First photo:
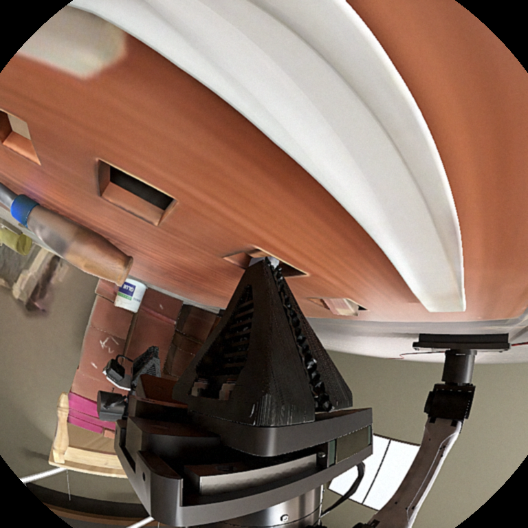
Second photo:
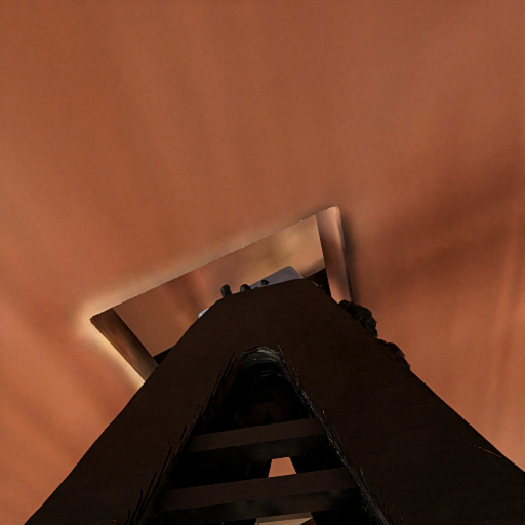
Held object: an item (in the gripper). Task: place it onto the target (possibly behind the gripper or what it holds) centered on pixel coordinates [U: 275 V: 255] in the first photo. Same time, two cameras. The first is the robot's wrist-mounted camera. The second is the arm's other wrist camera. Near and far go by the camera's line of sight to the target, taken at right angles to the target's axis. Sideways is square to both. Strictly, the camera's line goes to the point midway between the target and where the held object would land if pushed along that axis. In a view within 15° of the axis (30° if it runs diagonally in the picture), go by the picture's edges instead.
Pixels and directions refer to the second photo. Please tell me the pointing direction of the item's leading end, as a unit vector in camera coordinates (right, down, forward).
[-0.41, -0.46, 0.79]
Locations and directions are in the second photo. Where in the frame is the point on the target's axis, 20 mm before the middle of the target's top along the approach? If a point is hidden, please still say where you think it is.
(266, 357)
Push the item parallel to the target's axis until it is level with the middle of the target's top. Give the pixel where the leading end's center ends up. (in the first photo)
(267, 252)
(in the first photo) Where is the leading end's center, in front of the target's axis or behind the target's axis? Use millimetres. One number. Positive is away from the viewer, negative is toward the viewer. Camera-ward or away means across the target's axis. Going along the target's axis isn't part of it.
-0.2
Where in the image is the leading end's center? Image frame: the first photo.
(265, 259)
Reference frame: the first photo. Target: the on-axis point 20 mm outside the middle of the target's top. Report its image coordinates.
(266, 289)
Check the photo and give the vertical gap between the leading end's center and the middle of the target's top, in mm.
3.7 mm
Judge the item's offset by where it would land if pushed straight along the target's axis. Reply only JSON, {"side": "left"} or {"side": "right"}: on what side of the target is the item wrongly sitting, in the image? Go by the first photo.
{"side": "left"}
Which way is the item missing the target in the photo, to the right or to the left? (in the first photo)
It's missing it to the left.
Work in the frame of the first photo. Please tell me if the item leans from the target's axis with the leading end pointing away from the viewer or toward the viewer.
toward
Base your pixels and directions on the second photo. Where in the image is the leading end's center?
(253, 296)
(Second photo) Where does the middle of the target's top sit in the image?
(225, 272)
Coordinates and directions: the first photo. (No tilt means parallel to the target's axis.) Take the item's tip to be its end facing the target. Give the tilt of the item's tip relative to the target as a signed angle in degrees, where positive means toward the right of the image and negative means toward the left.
+4°
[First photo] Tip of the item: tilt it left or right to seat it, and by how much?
Left by 4°
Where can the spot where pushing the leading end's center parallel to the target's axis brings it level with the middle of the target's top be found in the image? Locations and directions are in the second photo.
(246, 284)
